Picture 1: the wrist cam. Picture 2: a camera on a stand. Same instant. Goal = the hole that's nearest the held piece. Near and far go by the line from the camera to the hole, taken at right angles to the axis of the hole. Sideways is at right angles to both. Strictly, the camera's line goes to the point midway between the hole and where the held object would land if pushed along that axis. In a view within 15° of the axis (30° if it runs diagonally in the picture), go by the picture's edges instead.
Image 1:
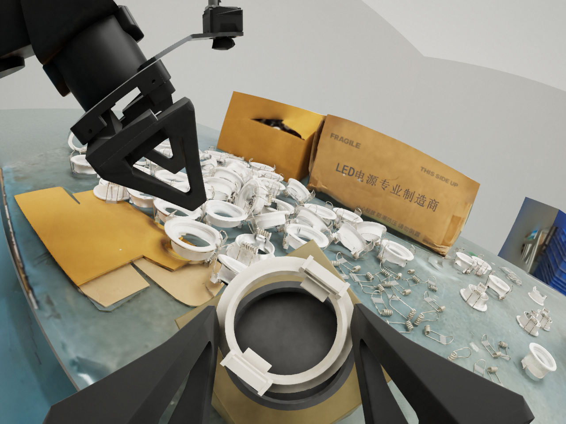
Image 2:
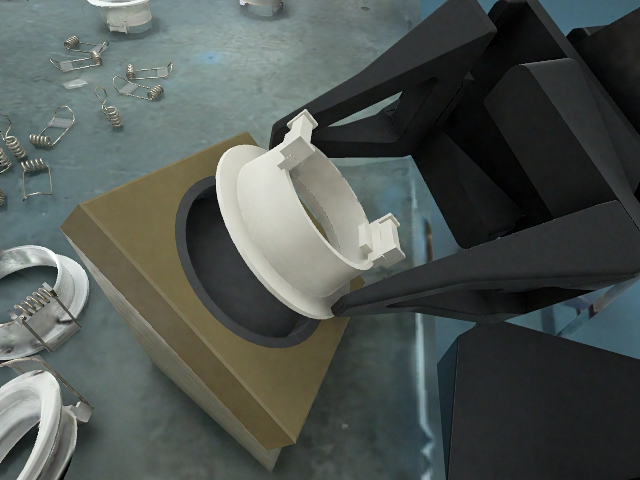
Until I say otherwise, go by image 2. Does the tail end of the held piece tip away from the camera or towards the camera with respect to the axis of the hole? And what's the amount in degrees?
Away, 7°
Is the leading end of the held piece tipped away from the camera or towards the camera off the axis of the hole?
Towards
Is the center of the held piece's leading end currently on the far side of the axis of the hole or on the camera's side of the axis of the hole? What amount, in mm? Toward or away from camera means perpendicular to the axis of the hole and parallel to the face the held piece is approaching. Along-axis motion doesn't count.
Camera's side, 8.4 mm
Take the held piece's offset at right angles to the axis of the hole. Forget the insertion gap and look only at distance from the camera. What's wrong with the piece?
Too close to the camera.
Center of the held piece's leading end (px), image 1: [285, 324]
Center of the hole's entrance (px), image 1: [289, 345]
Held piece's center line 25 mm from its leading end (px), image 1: [286, 326]
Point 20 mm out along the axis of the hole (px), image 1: [289, 344]
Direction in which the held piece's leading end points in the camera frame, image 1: [-0.01, 0.39, 0.92]
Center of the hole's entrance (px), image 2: [261, 255]
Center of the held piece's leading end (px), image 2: [289, 229]
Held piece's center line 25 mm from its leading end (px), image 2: [352, 189]
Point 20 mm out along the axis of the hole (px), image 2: [299, 230]
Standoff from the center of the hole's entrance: 22.6 mm
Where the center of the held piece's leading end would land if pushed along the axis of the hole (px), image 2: [245, 259]
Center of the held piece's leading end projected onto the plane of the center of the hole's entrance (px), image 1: [285, 329]
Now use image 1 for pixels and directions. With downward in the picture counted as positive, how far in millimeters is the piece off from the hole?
-8.5 mm
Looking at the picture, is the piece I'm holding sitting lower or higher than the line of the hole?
higher
